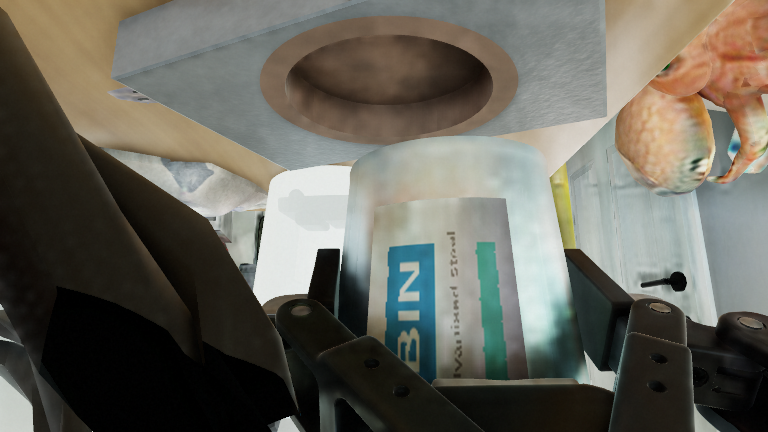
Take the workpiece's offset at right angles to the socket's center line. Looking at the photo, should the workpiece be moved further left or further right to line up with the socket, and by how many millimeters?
Further left, 18.6 mm

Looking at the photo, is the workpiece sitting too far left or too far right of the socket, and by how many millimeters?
Too far right, 18.6 mm

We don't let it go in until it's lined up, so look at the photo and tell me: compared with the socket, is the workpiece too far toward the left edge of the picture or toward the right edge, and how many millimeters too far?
Toward the right edge, 18.6 mm

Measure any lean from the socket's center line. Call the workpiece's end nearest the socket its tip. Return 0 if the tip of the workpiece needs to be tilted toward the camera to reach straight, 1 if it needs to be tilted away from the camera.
1

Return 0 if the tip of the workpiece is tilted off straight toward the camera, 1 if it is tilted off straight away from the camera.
0

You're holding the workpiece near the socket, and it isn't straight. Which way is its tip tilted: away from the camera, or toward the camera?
toward

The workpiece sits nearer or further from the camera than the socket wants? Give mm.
Further, 10.2 mm.

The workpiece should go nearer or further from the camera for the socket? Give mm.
Nearer, 10.2 mm.

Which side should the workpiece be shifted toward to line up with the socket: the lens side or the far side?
the lens side
